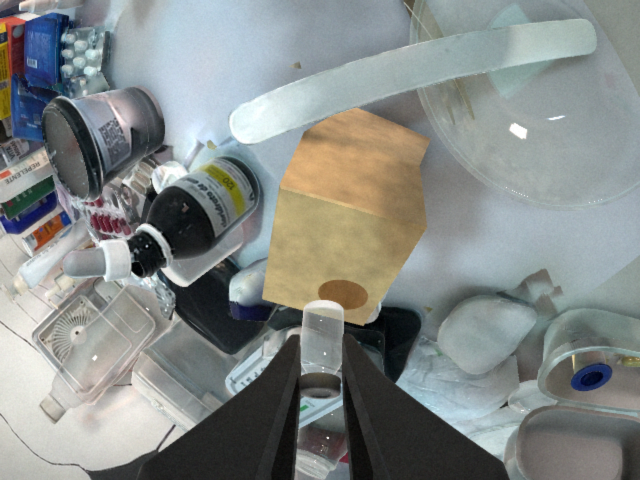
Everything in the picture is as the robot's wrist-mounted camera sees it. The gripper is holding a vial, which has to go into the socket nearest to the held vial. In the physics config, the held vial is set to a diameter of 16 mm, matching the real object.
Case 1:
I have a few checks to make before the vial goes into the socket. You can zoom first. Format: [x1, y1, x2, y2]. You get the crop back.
[220, 270, 430, 480]
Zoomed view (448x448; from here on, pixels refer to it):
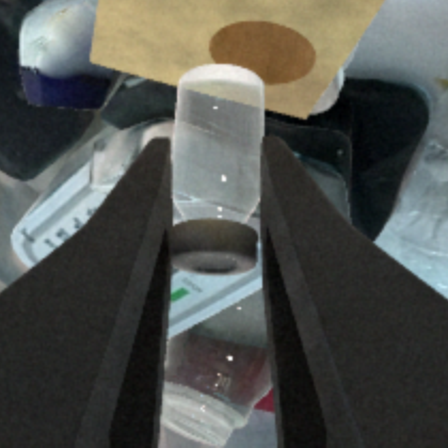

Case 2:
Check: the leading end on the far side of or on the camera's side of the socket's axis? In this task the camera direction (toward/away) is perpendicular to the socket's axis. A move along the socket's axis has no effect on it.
Camera's side

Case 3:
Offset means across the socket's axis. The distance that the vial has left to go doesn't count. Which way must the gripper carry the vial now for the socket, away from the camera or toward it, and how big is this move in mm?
Away from the camera, 4 mm.

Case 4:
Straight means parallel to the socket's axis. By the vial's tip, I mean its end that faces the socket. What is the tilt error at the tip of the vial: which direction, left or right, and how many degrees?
Left, 7°

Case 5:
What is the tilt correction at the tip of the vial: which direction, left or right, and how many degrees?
Right, 7°

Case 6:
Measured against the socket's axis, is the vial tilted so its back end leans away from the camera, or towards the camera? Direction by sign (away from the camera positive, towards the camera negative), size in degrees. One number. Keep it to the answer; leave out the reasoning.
0

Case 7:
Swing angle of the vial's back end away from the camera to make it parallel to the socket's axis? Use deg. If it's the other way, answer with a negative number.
0

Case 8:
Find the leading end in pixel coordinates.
(221, 88)

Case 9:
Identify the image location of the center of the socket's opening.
(262, 54)

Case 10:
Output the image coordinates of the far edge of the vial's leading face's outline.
(218, 110)

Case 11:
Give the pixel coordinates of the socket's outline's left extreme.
(209, 45)

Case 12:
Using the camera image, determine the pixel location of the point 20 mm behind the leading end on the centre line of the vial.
(216, 185)

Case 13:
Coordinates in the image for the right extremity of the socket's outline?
(315, 63)

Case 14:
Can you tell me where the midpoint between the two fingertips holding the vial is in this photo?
(216, 164)

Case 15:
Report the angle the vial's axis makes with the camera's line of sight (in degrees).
57

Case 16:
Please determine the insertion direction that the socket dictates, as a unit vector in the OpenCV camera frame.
[0.17, -0.70, 0.70]

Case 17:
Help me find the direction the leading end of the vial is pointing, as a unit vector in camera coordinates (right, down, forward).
[0.05, -0.71, 0.71]

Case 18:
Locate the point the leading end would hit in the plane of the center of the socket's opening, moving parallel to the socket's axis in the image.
(231, 37)

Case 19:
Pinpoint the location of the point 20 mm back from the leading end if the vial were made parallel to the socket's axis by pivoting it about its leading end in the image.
(202, 184)
